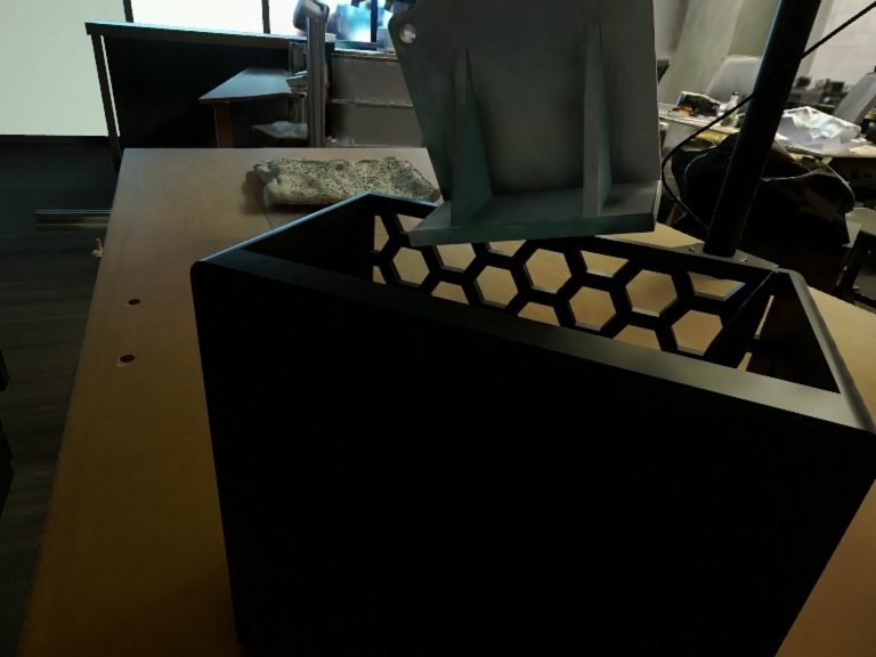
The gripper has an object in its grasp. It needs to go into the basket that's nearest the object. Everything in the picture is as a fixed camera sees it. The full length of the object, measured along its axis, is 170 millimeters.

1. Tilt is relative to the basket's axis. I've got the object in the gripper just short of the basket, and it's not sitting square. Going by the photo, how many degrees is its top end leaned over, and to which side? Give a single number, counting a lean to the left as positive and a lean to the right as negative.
15.7°
